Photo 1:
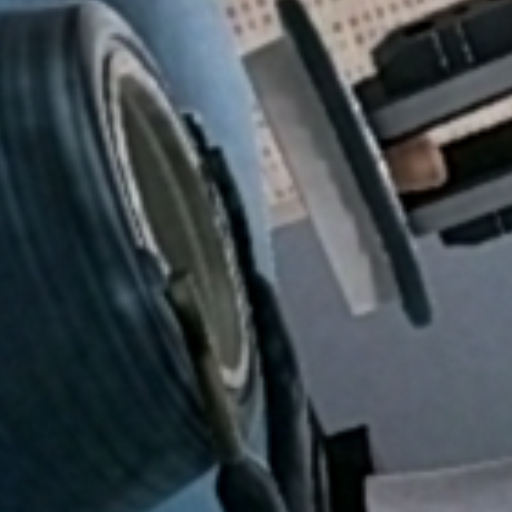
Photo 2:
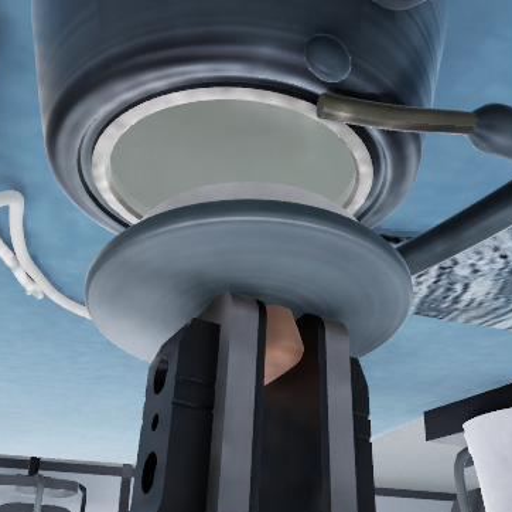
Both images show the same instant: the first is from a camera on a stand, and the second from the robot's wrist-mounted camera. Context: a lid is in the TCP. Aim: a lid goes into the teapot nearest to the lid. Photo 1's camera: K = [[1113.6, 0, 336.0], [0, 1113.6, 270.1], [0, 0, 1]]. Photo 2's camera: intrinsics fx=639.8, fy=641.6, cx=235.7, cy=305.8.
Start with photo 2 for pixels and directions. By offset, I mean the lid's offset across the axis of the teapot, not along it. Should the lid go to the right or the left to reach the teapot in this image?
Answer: The left
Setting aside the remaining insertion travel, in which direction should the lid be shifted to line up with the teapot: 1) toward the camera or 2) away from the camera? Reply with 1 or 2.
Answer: 2
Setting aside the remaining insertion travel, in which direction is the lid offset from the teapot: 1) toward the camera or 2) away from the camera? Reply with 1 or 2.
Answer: 1
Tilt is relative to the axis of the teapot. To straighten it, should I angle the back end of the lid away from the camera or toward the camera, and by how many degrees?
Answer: Away from the camera, 7.1 degrees
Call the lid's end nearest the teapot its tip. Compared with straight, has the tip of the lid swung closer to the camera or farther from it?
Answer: farther
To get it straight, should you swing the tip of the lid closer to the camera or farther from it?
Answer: closer
